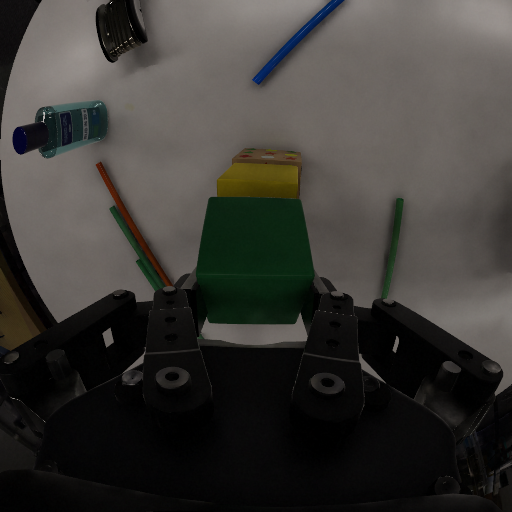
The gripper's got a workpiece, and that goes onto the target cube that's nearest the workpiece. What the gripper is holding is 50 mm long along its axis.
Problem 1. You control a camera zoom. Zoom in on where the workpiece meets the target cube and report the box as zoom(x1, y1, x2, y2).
zoom(160, 130, 360, 330)
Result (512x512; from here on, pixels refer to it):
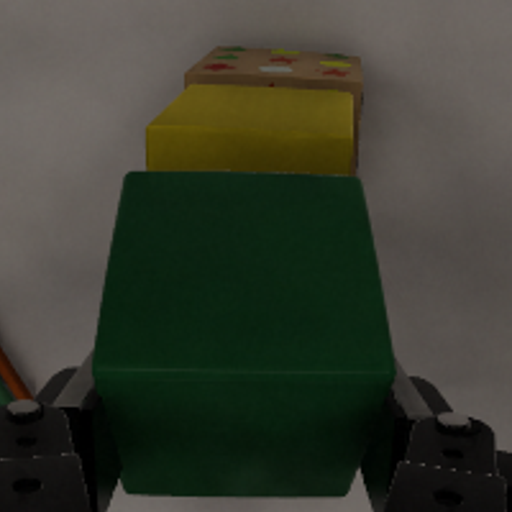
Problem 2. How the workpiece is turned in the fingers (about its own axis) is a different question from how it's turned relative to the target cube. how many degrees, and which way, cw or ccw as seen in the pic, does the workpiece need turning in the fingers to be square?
2° ccw
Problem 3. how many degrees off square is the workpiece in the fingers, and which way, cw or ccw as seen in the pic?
2° cw
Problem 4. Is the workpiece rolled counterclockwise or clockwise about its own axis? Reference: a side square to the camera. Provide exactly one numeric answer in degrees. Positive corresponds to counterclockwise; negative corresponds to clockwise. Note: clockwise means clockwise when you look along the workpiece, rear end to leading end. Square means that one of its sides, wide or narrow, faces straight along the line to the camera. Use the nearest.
-2
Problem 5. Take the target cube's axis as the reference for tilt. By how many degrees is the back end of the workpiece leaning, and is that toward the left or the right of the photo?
14°, toward the right.
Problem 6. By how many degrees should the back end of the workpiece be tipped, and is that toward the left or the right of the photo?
14°, toward the left.
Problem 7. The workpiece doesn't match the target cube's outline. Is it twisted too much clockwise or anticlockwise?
clockwise
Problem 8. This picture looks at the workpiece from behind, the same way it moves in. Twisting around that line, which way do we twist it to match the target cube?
Counterclockwise.
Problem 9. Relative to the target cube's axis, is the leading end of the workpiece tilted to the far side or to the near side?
Near side
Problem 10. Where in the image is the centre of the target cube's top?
(244, 227)
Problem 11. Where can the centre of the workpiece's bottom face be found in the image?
(239, 250)
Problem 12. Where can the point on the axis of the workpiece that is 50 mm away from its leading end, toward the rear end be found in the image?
(240, 447)
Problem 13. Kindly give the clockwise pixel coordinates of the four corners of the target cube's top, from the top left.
(142, 124), (354, 136), (337, 322), (151, 306)
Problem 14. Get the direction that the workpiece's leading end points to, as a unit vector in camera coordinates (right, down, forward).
[-0.01, -0.79, 0.62]
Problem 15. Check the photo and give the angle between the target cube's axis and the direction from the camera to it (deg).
25°
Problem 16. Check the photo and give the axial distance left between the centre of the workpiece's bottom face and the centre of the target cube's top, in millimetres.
13.0 mm
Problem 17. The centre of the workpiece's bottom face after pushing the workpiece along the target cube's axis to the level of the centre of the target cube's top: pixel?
(247, 227)
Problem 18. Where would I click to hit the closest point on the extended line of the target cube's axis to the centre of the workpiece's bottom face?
(236, 249)
